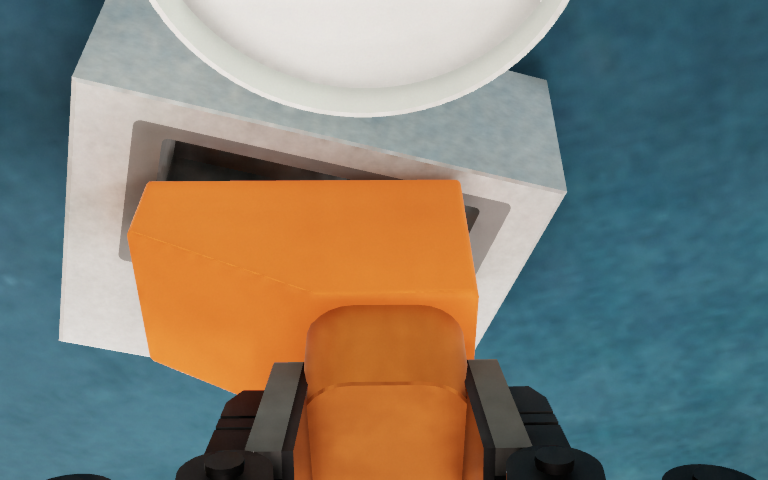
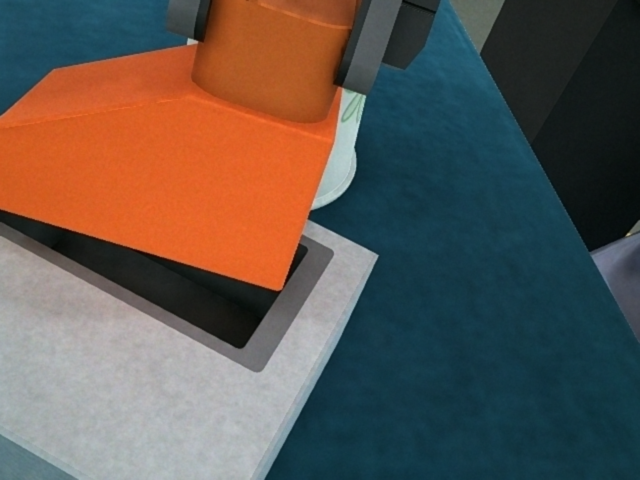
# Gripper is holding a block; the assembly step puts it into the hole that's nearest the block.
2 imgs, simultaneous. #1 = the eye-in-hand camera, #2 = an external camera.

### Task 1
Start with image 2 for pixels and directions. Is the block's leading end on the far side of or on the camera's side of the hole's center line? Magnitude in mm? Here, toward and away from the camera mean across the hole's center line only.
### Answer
1 mm to the far side

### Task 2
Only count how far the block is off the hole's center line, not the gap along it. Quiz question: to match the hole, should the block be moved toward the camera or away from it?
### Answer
Toward it

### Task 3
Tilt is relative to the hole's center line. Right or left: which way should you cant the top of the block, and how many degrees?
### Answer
Left, 4 degrees

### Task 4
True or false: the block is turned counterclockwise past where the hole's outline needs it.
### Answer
True

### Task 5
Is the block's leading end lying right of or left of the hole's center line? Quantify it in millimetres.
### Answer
1 mm right

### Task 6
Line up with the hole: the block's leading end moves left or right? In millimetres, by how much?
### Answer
1 mm left

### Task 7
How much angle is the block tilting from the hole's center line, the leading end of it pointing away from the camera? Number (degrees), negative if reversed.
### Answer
-10

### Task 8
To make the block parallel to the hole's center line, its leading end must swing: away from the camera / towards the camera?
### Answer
away

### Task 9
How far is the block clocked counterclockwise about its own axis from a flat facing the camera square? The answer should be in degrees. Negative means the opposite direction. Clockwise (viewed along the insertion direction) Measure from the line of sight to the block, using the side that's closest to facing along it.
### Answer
-9
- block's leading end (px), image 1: (307, 245)
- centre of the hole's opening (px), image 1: (308, 232)
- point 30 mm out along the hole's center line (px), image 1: (296, 341)
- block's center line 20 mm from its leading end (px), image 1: (301, 303)
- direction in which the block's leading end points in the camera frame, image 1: [-0.01, -0.56, 0.83]
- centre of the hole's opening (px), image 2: (152, 229)
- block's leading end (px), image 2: (157, 210)
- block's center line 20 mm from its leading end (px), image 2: (172, 135)
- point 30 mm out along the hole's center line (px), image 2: (163, 130)
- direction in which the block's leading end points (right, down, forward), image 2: [-0.29, 0.78, 0.56]
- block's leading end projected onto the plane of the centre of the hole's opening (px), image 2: (155, 225)
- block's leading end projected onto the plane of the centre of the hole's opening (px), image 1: (309, 227)
